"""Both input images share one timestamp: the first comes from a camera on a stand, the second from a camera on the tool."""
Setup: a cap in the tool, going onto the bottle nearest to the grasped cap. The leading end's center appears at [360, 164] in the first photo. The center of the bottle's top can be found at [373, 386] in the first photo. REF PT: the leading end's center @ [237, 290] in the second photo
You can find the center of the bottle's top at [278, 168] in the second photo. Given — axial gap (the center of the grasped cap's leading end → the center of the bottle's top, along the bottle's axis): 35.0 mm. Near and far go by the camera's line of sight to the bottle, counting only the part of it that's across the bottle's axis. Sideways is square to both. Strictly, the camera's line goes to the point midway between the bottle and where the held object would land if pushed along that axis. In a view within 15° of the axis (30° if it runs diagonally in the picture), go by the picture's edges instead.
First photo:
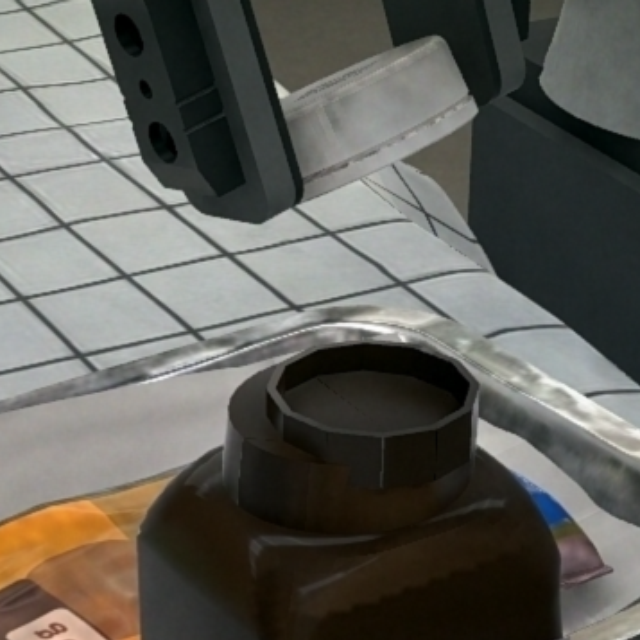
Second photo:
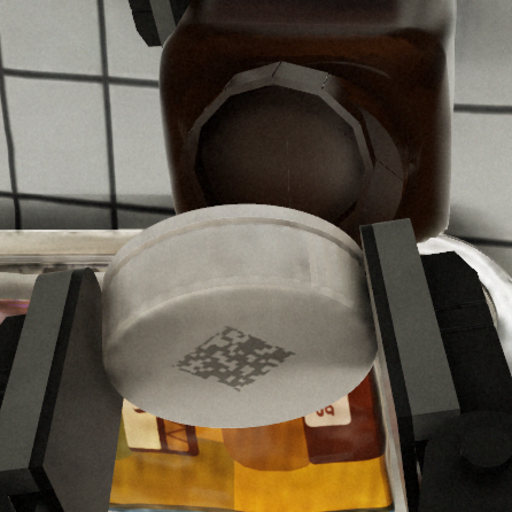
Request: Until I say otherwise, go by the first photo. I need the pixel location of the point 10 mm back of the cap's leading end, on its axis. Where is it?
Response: [332, 103]
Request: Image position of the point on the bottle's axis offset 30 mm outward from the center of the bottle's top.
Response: [378, 207]
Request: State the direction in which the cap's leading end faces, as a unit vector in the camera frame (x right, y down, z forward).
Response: [0.41, 0.89, 0.18]
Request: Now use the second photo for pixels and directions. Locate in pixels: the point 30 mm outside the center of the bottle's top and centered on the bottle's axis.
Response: [243, 241]
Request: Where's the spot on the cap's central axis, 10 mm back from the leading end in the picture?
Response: [241, 348]
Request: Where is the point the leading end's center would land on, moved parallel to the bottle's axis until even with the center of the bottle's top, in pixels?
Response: [277, 197]
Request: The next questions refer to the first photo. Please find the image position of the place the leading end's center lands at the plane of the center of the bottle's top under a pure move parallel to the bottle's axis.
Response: [355, 372]
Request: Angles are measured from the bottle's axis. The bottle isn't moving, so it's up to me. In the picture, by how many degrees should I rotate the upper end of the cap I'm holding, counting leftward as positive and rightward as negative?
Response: -25.4°
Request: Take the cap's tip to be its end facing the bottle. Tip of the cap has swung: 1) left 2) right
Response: 2
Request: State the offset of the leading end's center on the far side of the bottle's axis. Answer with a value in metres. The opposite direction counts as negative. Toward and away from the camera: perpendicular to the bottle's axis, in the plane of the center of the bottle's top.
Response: 0.0046
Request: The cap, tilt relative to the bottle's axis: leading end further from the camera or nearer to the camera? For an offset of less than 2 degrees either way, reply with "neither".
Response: nearer
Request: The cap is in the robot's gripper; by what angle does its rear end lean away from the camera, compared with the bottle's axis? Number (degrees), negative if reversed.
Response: 15.5
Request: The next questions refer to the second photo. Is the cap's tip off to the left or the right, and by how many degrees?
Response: The left, 22.4°
